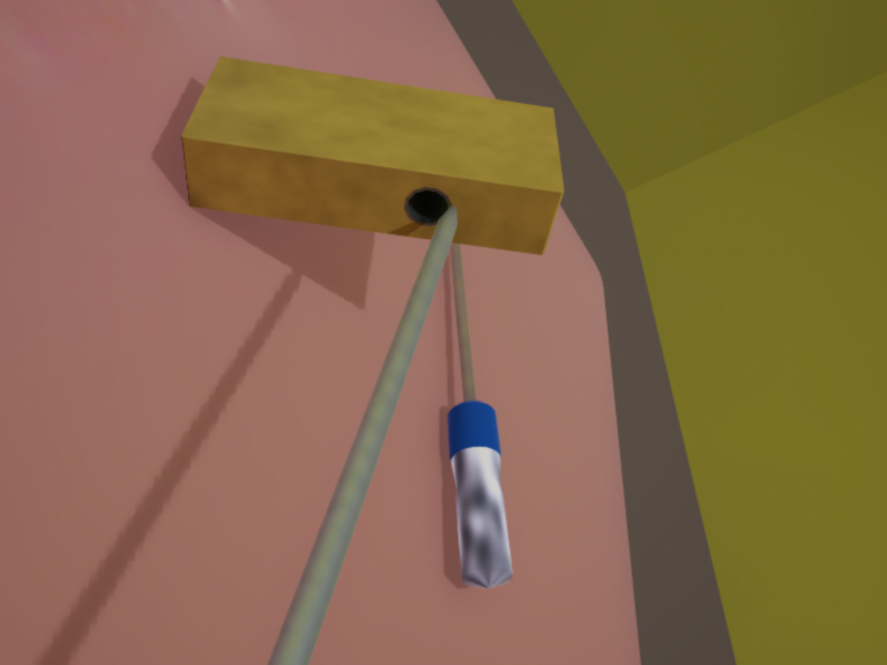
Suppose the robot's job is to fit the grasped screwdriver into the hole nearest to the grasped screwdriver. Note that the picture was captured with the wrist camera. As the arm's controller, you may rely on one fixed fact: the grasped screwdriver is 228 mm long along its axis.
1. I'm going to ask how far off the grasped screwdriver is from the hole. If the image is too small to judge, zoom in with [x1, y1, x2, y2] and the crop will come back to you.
[390, 150, 550, 310]
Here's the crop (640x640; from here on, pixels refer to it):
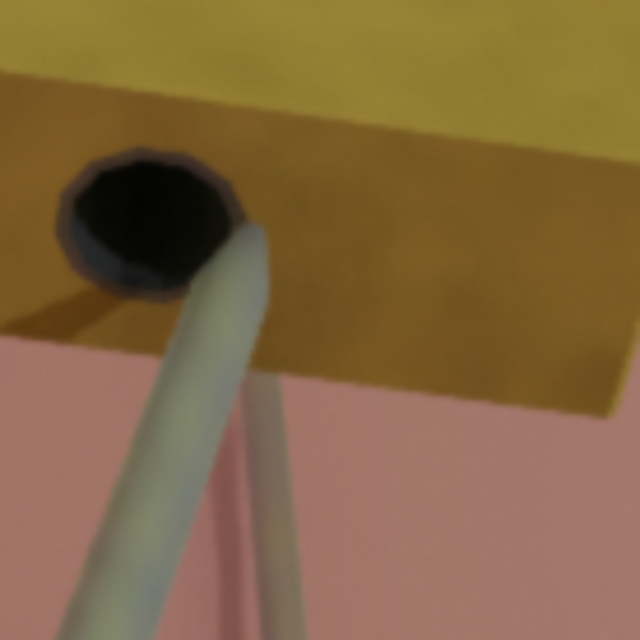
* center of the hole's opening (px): [150, 227]
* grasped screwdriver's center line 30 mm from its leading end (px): [150, 510]
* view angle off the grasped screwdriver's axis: 27°
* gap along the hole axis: 2.4 mm
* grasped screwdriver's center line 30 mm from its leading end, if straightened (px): [237, 612]
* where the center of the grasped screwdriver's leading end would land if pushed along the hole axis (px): [252, 209]
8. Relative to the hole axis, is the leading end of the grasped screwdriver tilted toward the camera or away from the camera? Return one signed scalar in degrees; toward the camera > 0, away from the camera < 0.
-11
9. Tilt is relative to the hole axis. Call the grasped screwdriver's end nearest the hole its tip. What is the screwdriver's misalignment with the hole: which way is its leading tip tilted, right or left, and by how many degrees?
Right, 8 degrees
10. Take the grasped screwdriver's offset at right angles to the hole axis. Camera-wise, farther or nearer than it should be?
Nearer
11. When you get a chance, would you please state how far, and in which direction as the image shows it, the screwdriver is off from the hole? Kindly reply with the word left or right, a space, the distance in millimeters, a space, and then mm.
right 5.6 mm
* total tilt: 14°
